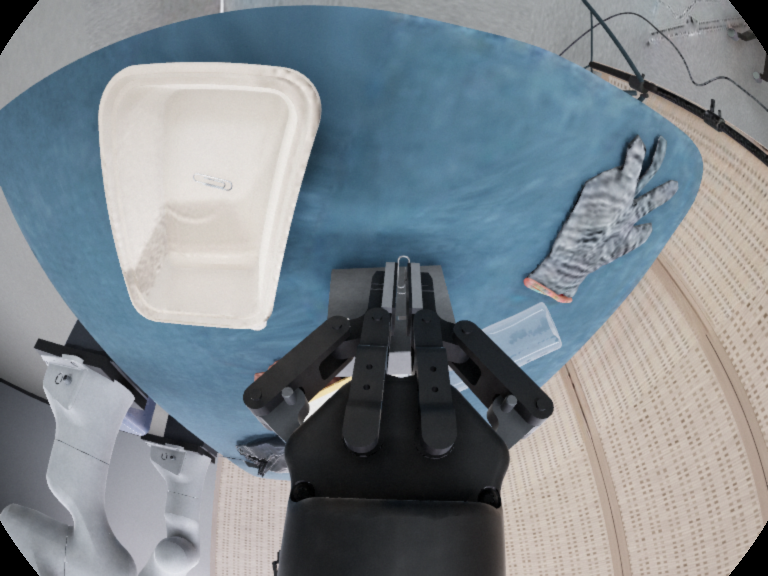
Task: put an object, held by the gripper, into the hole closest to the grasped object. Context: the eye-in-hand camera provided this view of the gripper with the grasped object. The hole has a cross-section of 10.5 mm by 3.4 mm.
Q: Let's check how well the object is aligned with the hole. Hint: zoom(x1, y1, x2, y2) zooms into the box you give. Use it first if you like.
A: zoom(350, 250, 450, 350)
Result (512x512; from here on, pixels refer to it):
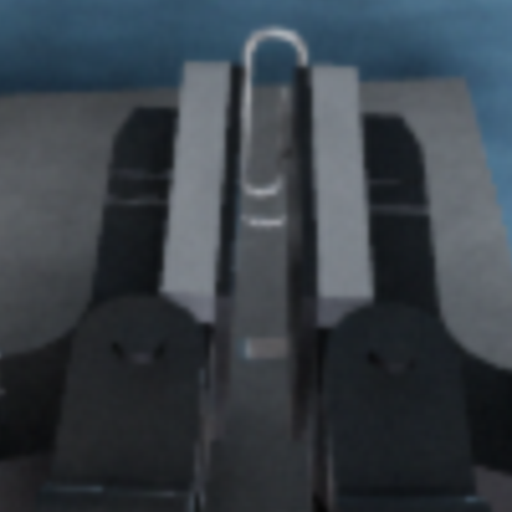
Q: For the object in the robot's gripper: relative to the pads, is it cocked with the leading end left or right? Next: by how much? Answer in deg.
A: 0.3° left
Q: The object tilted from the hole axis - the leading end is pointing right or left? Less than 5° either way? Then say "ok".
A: ok
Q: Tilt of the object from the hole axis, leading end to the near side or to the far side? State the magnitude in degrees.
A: 3.0° to the near side
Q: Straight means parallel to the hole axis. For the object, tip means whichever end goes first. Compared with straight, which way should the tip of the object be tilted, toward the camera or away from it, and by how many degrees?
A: Away from the camera, 3.0°
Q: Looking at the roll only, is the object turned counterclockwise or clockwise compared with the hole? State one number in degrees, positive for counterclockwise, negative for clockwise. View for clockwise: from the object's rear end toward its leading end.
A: -7.0
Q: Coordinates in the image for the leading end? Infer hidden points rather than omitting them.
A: (261, 225)
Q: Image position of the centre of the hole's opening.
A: (284, 347)
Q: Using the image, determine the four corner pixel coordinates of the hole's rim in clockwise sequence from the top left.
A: (245, 339), (321, 335), (324, 355), (247, 359)
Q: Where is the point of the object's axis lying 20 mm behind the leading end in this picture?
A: (269, 99)
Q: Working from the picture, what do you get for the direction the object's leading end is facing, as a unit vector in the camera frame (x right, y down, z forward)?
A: [0.00, 0.72, 0.69]
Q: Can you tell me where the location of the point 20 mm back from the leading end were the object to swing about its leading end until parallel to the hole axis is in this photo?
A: (268, 105)
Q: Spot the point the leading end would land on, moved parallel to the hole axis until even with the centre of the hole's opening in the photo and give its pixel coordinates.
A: (254, 356)
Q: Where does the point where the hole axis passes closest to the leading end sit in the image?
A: (295, 215)
